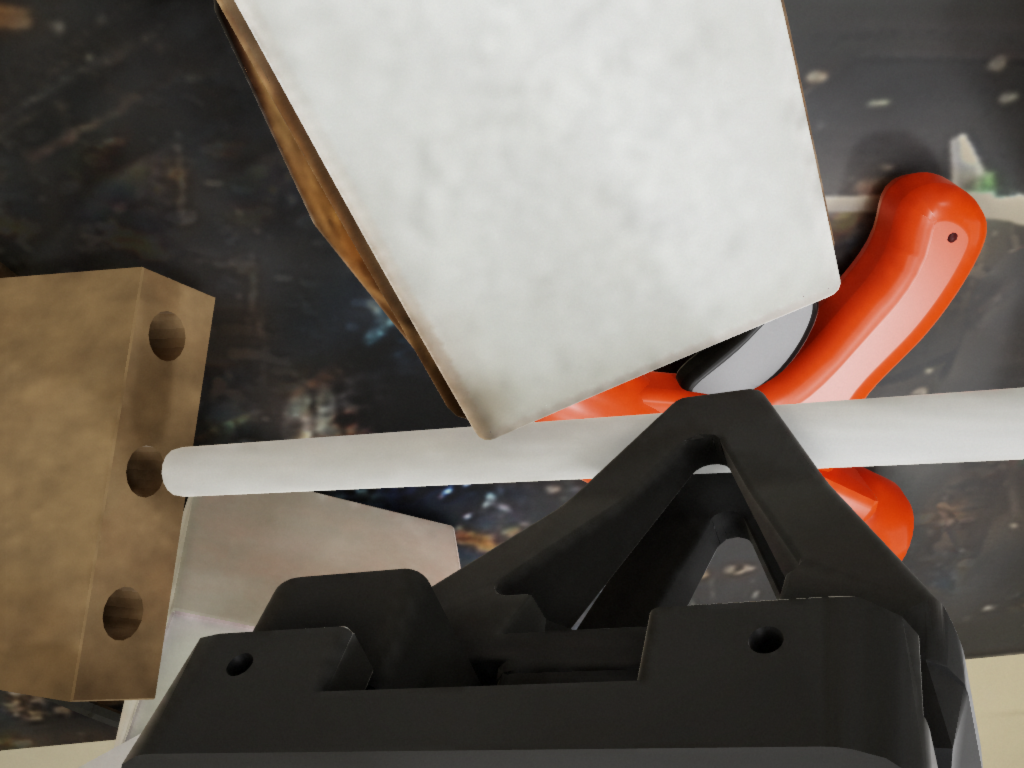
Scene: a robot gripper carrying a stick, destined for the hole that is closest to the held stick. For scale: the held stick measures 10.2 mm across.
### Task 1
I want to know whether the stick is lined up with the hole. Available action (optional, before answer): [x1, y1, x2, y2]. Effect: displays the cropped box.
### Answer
[0, 300, 310, 610]
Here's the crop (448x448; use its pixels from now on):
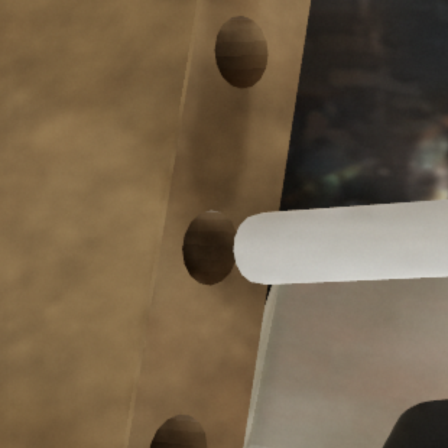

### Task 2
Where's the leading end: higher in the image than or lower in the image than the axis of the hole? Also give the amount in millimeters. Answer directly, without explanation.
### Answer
Higher, 0.1 mm

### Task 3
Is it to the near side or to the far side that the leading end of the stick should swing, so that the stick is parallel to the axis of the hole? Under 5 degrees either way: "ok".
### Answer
ok

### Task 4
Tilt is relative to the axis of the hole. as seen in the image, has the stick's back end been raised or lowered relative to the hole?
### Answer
it's been raised.

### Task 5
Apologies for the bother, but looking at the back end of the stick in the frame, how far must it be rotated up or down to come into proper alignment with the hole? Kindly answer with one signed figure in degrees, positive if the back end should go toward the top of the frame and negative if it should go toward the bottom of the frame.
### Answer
-3.9°
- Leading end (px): (258,248)
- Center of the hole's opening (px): (210,247)
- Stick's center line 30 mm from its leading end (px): (424,239)
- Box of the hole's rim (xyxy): [182, 210, 238, 285]
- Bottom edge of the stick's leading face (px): (258,284)
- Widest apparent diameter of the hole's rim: 75 px
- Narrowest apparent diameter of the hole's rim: 55 px
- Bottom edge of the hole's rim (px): (208,285)
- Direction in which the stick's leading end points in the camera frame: [-0.89, 0.08, 0.45]
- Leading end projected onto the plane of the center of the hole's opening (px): (210,247)
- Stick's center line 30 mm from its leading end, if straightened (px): (423,254)
